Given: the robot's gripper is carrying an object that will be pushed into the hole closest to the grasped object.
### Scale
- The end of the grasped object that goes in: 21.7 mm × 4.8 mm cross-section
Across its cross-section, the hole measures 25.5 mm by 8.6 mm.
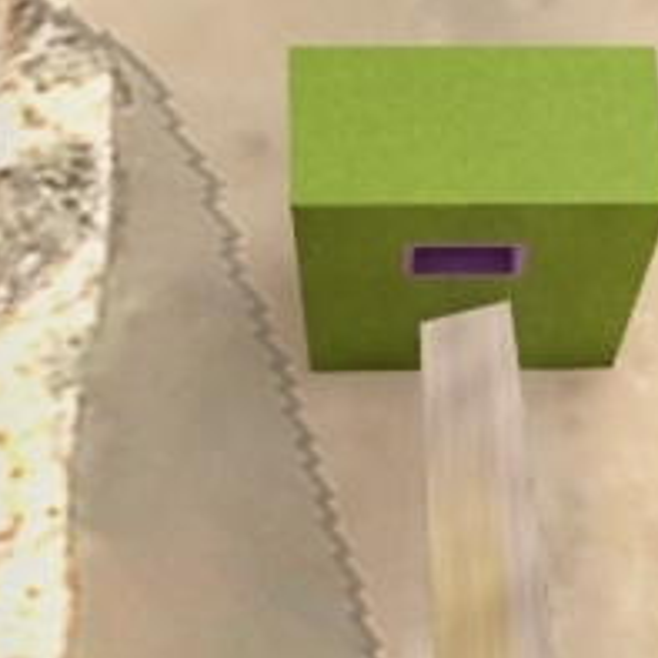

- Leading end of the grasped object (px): (465, 319)
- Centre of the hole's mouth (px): (464, 260)
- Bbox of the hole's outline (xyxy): [411, 246, 518, 274]
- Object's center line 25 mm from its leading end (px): (472, 402)
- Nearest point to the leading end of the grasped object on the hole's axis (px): (469, 343)
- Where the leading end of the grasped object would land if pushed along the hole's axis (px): (460, 234)
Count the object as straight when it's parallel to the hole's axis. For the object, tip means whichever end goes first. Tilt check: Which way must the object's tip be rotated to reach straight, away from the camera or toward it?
The tip must be rotated 10° toward the camera.
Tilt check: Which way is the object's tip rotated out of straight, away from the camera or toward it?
The tip is rotated 10° away from the camera.
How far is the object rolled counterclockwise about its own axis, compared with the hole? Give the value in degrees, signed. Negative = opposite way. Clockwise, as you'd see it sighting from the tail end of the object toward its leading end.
16
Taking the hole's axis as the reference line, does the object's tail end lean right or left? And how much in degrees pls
1° right
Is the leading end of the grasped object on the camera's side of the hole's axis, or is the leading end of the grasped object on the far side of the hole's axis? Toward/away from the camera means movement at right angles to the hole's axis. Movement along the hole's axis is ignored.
Camera's side
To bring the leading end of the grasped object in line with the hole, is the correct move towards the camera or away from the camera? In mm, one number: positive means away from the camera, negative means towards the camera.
8.2
